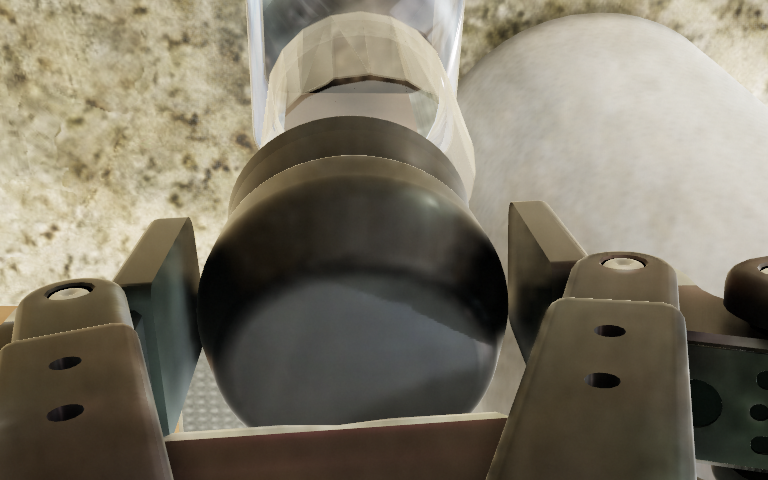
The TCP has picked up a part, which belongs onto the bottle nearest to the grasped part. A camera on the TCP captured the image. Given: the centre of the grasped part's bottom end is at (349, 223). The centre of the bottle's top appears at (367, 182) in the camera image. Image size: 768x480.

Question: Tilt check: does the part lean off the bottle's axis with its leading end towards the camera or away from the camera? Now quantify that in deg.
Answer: Towards, 2°
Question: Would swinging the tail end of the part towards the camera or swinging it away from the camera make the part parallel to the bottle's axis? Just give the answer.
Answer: Towards
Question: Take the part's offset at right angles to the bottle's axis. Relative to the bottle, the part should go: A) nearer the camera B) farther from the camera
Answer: A
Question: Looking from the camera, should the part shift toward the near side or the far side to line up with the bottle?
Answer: Near side
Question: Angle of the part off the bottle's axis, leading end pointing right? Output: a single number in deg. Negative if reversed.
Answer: 1
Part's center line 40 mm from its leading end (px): (356, 364)
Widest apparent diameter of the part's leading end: 241 px
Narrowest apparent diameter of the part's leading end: 200 px
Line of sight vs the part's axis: 34°
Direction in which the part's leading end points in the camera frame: [-0.06, -0.57, 0.82]
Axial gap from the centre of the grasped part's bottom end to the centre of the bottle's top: 5.5 mm
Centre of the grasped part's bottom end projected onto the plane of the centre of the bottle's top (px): (348, 209)
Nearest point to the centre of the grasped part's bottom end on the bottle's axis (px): (369, 196)
